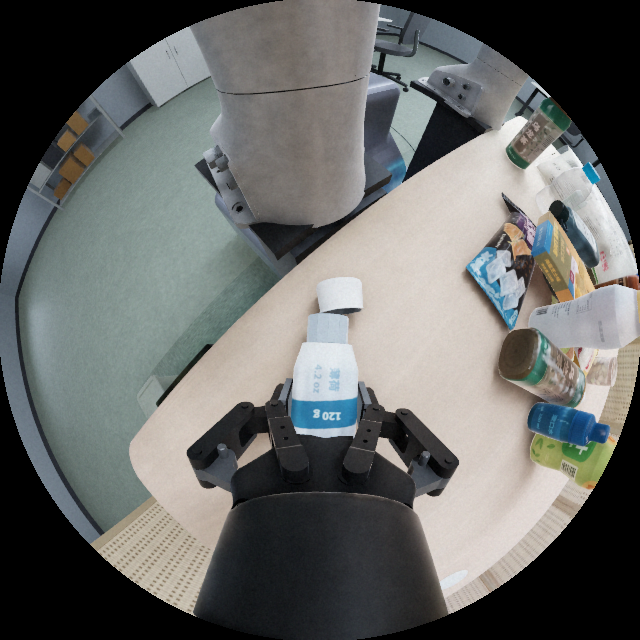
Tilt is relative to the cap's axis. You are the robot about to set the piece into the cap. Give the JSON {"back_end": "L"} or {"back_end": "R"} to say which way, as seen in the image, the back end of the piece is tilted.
{"back_end": "L"}

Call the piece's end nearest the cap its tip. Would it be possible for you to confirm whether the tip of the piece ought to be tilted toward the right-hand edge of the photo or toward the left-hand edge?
It ought to be tilted toward the left-hand edge.

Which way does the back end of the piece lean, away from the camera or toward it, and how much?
Toward the camera, 4 degrees.

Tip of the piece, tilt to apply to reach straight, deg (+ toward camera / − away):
4°

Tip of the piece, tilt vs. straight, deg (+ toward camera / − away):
-4°

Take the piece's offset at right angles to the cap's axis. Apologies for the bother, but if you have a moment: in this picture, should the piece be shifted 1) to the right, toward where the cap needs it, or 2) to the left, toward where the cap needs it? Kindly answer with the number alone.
1

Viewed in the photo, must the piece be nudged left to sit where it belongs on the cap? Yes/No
No
